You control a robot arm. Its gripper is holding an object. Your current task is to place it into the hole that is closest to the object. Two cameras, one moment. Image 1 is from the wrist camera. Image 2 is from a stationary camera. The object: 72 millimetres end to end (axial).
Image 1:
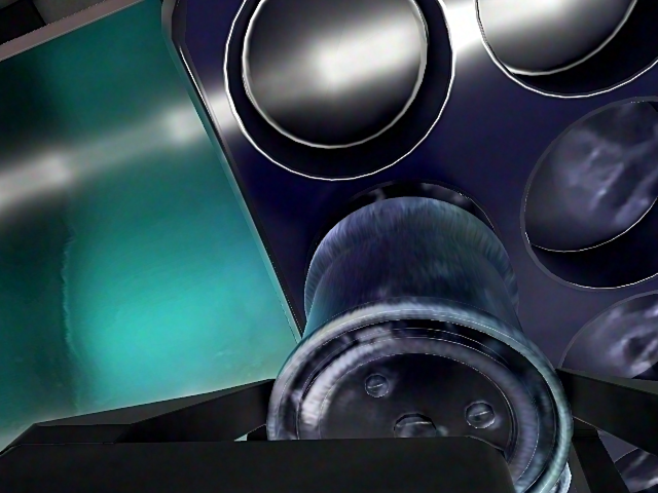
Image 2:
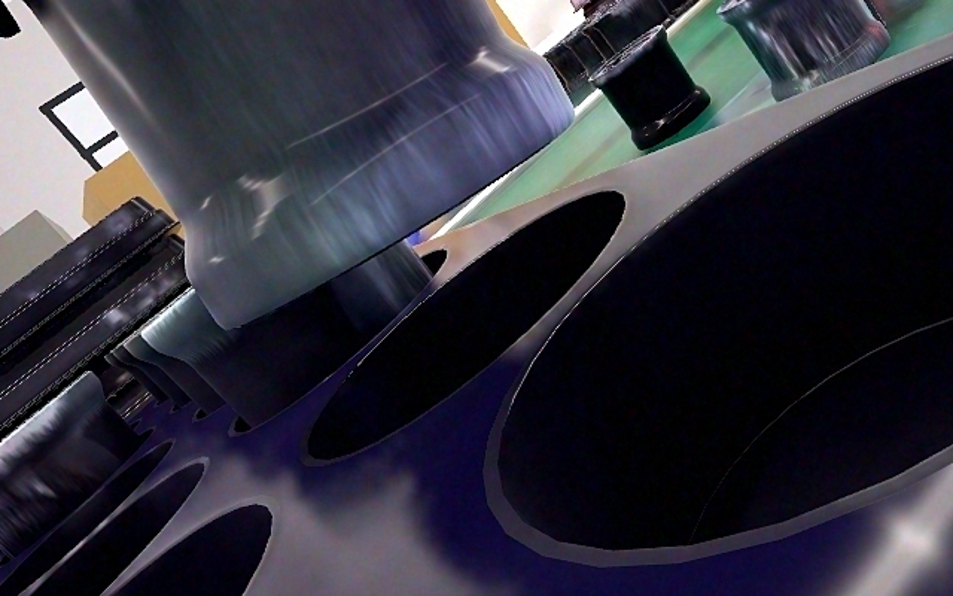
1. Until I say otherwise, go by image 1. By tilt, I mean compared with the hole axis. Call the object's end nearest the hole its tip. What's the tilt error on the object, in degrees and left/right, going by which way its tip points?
7.8° right

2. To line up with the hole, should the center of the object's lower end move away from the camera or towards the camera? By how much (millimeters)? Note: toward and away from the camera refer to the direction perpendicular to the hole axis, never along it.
away, 3.9 mm

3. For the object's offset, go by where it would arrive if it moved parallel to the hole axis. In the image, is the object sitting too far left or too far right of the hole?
Left
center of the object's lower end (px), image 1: (408, 290)
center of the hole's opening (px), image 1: (404, 272)
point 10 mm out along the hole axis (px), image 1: (409, 284)
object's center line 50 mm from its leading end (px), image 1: (412, 381)
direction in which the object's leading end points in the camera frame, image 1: [0.10, -0.43, 0.90]
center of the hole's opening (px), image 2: (461, 316)
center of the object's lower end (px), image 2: (401, 222)
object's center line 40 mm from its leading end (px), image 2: (275, 15)
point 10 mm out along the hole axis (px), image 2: (427, 274)
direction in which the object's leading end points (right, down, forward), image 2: [0.51, 0.84, 0.19]
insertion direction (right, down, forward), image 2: [0.61, 0.76, 0.22]
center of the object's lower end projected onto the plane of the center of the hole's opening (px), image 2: (473, 311)
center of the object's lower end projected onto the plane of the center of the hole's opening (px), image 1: (399, 264)

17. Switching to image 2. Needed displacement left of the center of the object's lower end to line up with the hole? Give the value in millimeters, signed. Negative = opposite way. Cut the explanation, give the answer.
+2.3

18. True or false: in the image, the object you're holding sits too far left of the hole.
False

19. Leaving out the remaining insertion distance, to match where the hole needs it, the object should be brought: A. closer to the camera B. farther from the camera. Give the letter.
B

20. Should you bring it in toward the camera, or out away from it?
Out away from it
